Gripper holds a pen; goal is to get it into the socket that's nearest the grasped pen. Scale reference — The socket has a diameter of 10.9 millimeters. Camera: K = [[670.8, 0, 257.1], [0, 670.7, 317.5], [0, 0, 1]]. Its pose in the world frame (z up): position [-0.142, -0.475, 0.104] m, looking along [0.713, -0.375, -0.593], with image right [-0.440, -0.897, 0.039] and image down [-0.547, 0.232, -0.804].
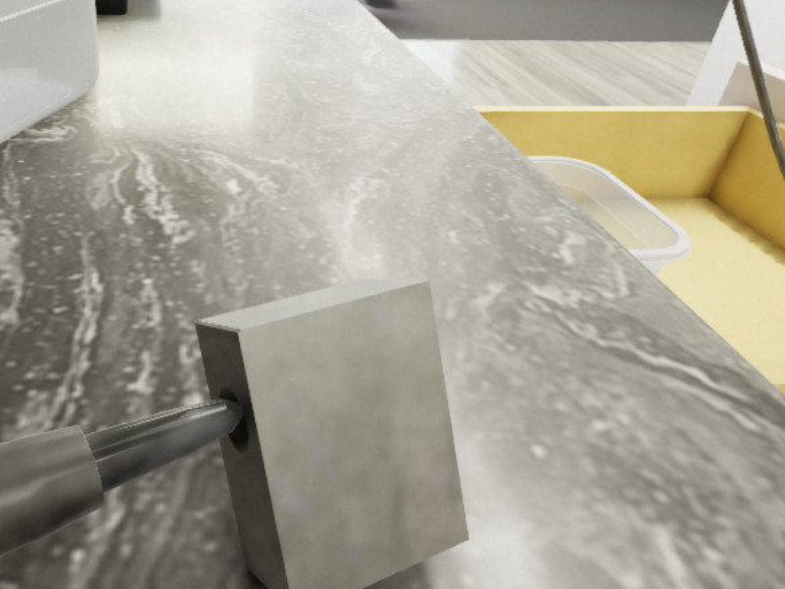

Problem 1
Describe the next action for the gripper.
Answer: Tilt the pen's back end 3° up in the image and 3° farther from the camera, pivoting on its leading end. Move the pen 1.1 mm down in the image and 4.7 mm farther from the camera. Then guide it straight in.

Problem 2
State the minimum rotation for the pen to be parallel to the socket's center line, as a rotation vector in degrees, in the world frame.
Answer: [-1, 0, -4]

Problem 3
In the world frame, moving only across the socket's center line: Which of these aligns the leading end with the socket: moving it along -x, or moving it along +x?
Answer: +x

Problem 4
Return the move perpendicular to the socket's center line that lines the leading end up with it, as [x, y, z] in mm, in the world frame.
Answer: [2.3, 0.0, -4.2]

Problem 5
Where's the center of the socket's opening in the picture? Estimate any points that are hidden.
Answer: [233, 419]

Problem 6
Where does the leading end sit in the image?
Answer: [240, 409]

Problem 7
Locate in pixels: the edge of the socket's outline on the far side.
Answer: [223, 422]

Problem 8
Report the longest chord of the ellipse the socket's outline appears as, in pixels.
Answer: 71 px

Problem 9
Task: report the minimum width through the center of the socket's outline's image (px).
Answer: 21 px

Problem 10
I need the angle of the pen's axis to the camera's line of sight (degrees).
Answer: 68°

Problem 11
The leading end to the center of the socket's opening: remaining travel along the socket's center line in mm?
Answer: 0.1 mm

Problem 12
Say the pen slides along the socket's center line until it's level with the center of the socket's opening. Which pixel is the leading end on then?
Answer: [240, 409]

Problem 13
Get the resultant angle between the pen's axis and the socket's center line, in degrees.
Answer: 4°
